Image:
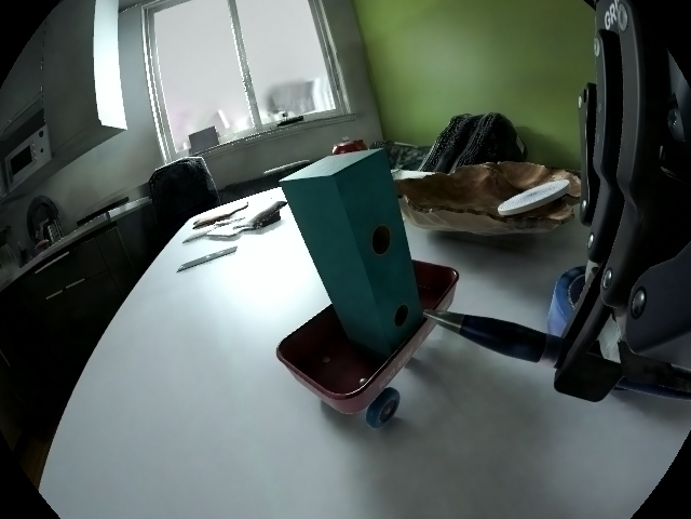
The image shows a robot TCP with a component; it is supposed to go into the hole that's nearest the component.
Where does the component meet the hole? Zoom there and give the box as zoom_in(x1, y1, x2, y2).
zoom_in(360, 240, 520, 400)
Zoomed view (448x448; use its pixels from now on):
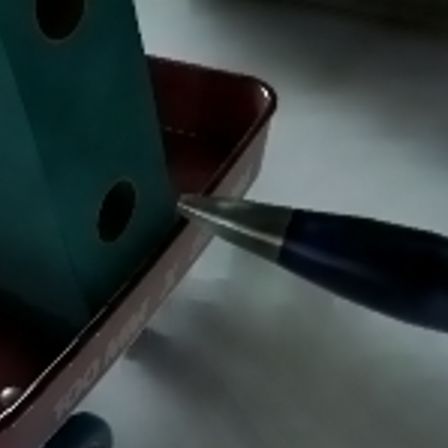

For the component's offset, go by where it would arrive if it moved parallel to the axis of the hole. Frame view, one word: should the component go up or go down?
down

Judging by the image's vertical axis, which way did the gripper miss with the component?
Up

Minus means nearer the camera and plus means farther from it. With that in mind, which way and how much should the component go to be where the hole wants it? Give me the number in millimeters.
+3.7 mm

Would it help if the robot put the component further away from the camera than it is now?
Yes

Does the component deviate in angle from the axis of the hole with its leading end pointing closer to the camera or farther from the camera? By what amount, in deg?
Closer, 11°
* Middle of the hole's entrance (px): (116, 211)
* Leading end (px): (179, 203)
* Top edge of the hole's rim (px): (127, 180)
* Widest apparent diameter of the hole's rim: 66 px
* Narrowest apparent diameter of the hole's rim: 32 px
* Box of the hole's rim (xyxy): [97, 179, 135, 242]
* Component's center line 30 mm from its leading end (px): (397, 271)
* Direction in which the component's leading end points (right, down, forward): [-0.80, -0.22, 0.55]
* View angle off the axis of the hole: 61°
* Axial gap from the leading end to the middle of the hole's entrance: 10.7 mm
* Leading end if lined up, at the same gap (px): (180, 234)
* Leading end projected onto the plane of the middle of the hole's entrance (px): (113, 181)
